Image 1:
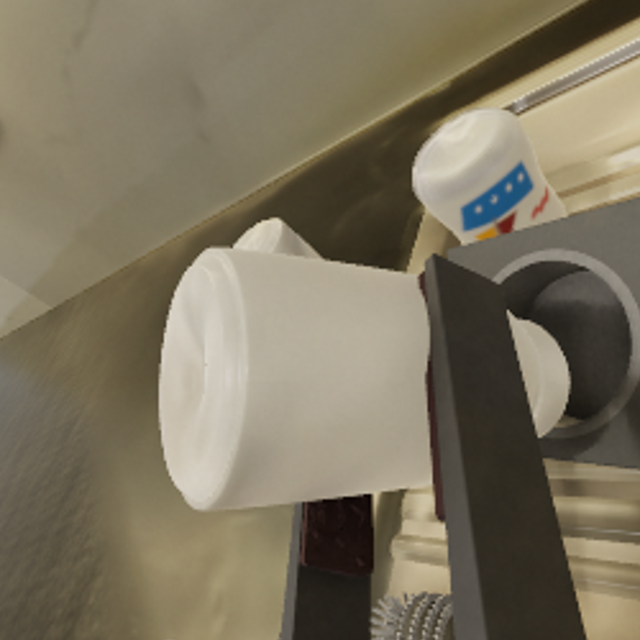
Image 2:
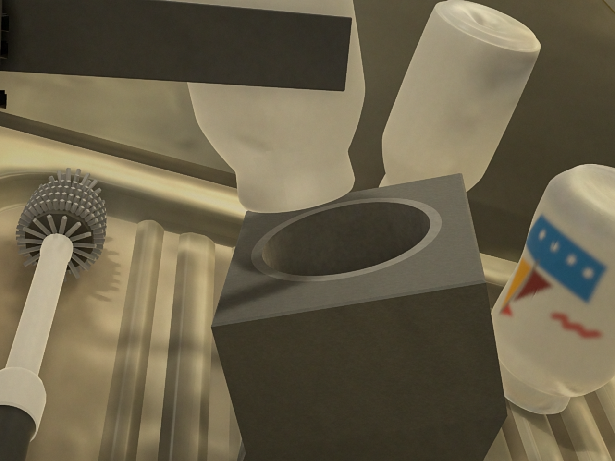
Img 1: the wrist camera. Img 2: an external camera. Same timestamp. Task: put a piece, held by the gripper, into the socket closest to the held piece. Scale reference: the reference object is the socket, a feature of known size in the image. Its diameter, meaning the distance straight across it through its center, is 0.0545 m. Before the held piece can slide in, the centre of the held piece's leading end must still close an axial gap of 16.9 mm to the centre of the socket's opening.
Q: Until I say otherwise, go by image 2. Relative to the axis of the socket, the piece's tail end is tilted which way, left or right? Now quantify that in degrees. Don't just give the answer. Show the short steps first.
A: Leading end at x=297, y=194
50 mm back along its center line: x=267, y=36
If it were straight, that would be at x=262, y=40
The difference has a component of 6.0 px right
At about 3.35 px/mm, that's 6.0 / 3.35 = 1.8 mm
Its tail end leans asin(1.8 / 50) = 2° that way, so its leading end points left
So: Right, 2°

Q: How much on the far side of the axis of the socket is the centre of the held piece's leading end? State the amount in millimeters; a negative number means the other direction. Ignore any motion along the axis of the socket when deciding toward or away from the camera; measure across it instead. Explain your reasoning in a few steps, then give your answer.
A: Image 2: leading end at x=297, y=194, socket at x=345, y=236
Image 1: leading end at x=517, y=379, socket at x=544, y=342
Let g be the gap along the axis, d the offset away from image 2's camera, and s the offset to the right in image 2
s ≈ -11.8 mm
In image 2 it looks 16.0 mm out along the axis: 0.92 g + 0.38 d + 0.01 s = 16.0
In image 1 it looks 7.3 mm out along the axis: 0.51 g + 0.83 d + 0.21 s = 7.3
Solving: g = 17.0 mm, d = 1.4 mm
So: 1.4

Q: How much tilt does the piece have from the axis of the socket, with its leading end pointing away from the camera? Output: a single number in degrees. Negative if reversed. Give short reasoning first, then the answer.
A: If it were straight, the piece would be seen about 70° from end-on
It's seen about 75° from end-on
Its tail end leans 75 - 70 = 5° farther from the camera, so its leading end points closer to the camera
So: -5

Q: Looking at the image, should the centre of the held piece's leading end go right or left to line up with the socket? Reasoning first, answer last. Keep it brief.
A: Leading end at x=297, y=194, socket at x=345, y=236
Gap along the axis ≈ 16.9 mm
Pushed straight in, it lands at x=308, y=243
Its miss has a component of 37.0 px left
Scale that way ≈ 3.13 px/mm
Offset = 37.0 / 3.13 = 11.8 mm
So: Right
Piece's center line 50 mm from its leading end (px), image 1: x=387, y=378
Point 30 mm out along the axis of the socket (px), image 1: x=488, y=339
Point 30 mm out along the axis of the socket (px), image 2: x=326, y=148
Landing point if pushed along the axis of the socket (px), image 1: x=547, y=378
